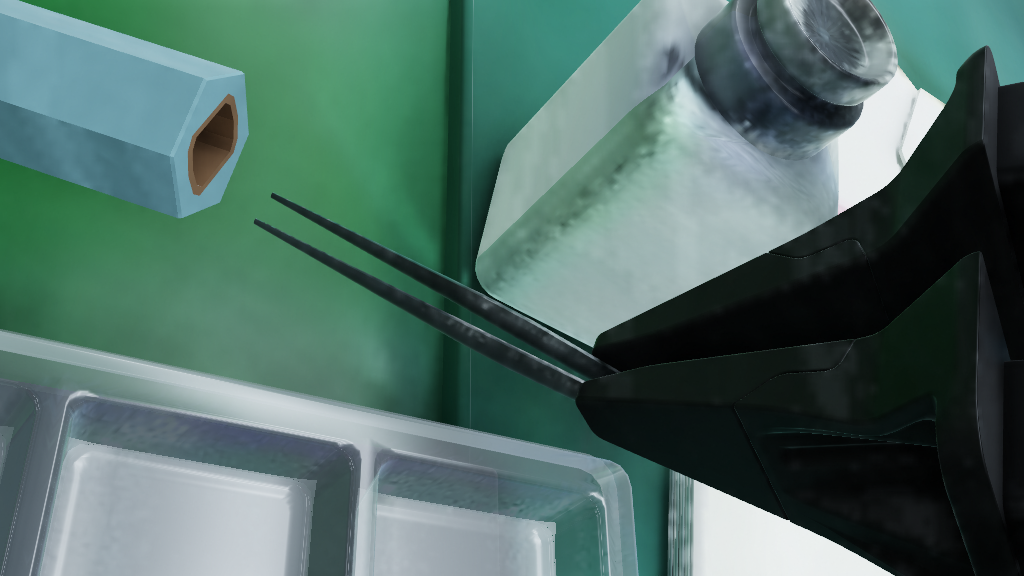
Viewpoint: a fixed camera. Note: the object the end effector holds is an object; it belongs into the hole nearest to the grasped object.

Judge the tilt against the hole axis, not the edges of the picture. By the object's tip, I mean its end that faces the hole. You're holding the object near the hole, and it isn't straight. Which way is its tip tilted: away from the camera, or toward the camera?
toward

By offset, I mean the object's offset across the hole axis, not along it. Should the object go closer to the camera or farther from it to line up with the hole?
Closer

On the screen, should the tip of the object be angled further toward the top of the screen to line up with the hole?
No

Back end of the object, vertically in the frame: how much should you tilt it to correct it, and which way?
10°, up

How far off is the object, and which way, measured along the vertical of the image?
8 mm toward the bottom

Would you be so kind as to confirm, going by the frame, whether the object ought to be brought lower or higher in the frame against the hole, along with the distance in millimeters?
Higher, 8 mm
